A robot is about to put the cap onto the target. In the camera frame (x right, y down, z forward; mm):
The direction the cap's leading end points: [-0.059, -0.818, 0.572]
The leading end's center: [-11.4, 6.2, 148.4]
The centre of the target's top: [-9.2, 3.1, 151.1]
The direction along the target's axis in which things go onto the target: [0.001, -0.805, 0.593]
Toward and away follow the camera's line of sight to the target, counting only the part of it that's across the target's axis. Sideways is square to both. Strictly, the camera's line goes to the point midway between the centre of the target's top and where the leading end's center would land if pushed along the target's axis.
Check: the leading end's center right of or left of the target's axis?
Left

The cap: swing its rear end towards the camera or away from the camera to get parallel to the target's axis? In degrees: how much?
Towards, 1°

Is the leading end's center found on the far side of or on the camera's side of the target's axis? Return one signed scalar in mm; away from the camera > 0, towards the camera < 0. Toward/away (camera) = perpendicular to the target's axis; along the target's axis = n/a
0

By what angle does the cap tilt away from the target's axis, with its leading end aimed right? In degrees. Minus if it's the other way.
-4
